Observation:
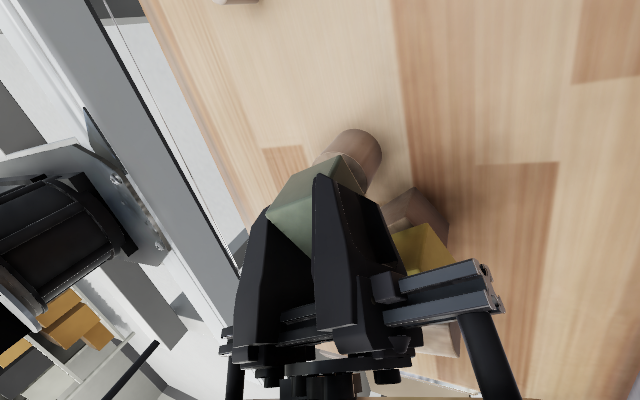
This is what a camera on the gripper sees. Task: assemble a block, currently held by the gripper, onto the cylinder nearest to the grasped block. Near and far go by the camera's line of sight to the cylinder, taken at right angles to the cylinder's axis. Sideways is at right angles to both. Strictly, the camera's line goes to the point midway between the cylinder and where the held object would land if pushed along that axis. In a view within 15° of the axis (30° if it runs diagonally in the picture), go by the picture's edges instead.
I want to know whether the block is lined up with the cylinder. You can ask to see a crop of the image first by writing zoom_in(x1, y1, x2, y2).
zoom_in(270, 140, 400, 270)
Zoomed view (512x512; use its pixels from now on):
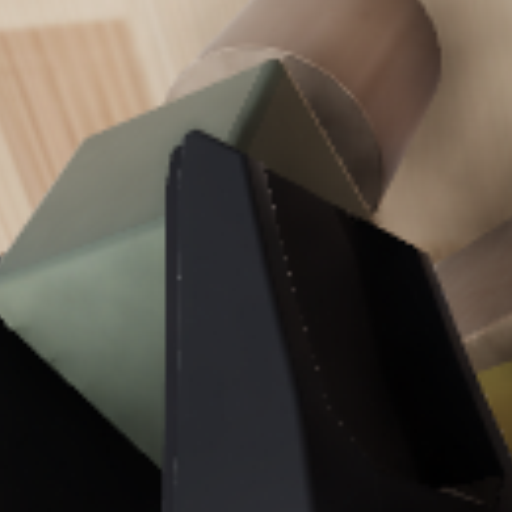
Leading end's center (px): (238, 199)
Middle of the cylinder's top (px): (265, 159)
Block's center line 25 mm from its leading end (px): (174, 350)
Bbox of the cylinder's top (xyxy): [157, 47, 382, 260]
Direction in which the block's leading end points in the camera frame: [0.27, -0.60, 0.76]
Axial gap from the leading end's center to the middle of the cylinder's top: 9.2 mm
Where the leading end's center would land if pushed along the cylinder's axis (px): (267, 159)
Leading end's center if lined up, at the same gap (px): (236, 200)
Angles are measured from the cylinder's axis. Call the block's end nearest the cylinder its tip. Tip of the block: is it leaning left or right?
Left.
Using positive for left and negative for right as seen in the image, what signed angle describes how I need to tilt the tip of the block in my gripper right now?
-8°
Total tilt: 8 degrees
